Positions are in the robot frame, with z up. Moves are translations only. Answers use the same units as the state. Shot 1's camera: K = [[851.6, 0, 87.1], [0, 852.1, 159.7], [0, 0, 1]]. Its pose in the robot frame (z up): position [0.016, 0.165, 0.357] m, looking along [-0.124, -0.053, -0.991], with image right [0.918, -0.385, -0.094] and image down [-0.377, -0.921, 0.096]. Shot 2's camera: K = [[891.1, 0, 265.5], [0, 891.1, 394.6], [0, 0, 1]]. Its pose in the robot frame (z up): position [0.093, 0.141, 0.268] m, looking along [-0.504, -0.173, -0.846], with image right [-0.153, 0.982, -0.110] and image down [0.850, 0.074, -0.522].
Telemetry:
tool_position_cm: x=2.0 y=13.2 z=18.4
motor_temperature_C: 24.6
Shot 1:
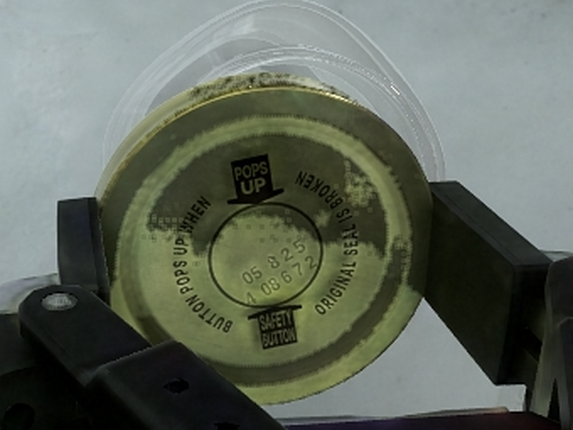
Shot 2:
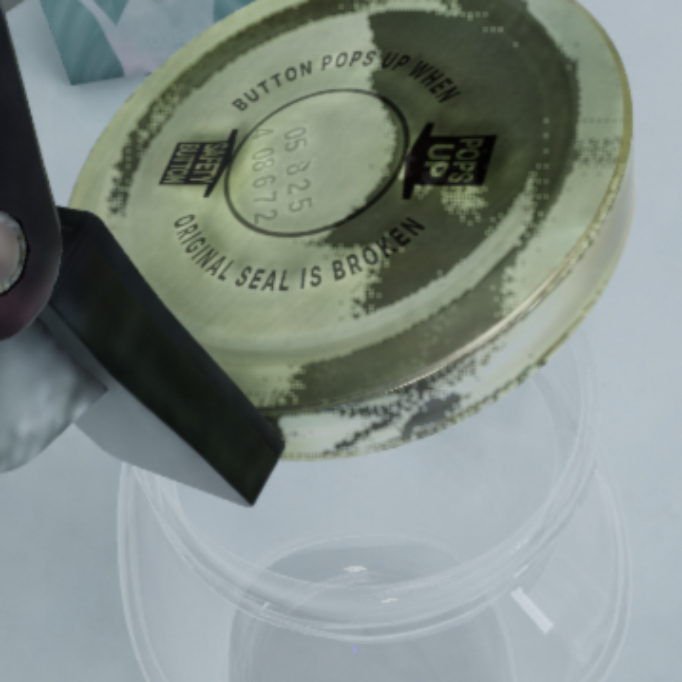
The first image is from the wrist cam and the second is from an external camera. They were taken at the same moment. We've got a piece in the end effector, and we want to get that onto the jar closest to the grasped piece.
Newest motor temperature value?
24.6 C
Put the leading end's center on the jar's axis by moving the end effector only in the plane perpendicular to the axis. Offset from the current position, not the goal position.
x=1.3 y=0.2 z=0.0
